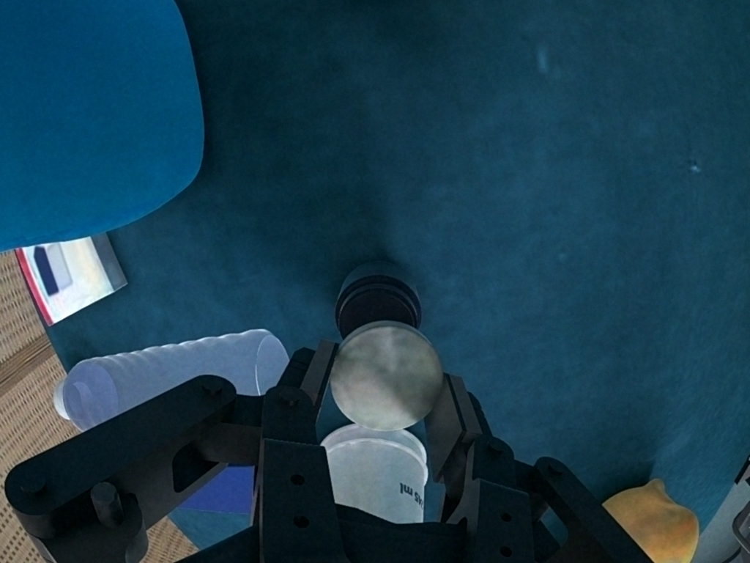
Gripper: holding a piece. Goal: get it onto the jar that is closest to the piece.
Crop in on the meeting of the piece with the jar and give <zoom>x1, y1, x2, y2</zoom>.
<zoom>270, 230, 490, 450</zoom>
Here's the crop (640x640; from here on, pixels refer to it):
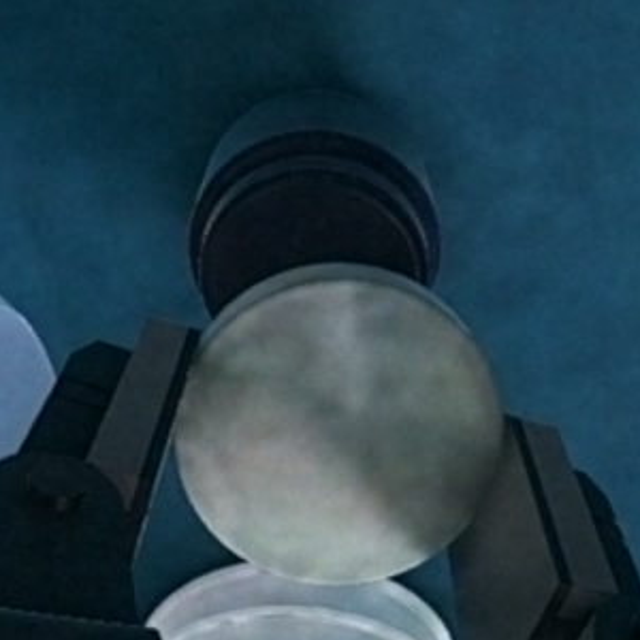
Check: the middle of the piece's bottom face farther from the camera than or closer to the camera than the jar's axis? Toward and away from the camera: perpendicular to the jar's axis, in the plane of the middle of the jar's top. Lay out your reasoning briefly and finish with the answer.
Leading end at [336, 413], jar at [313, 283]
Gap along the axis ≈ 26.0 mm
Pushed straight on, it lands at [335, 317]
Its miss has a component of 34.0 px farther from the camera
Scale that way ≈ 5.92 px/mm
Offset = 34.0 / 5.92 = 5.7 mm
So: farther
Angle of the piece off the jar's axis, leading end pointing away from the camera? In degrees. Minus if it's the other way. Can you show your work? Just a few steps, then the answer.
Leading end at [336, 413]
10 mm back along its center line: [340, 440]
If it were straight, that would be at [336, 459]
The difference has a component of 16.8 px closer to the camera
At about 6.67 px/mm, that's 16.8 / 6.67 = 2.5 mm
Its tail end leans asin(2.5 / 10) = 14° that way, so its leading end points farther from the camera
So: 14
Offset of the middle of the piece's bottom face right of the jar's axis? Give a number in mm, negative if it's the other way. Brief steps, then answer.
Leading end at [336, 413], jar at [313, 283]
Gap along the axis ≈ 26.0 mm
Pushed straight on, it lands at [335, 317]
Its miss has a component of 22.2 px right
Scale that way ≈ 6.71 px/mm
Offset = 22.2 / 6.71 = 3.3 mm
So: 3.3
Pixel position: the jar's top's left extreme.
[197, 281]
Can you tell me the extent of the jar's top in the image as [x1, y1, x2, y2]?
[198, 175, 429, 381]
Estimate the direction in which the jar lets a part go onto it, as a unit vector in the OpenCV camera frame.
[0.02, -0.33, 0.94]
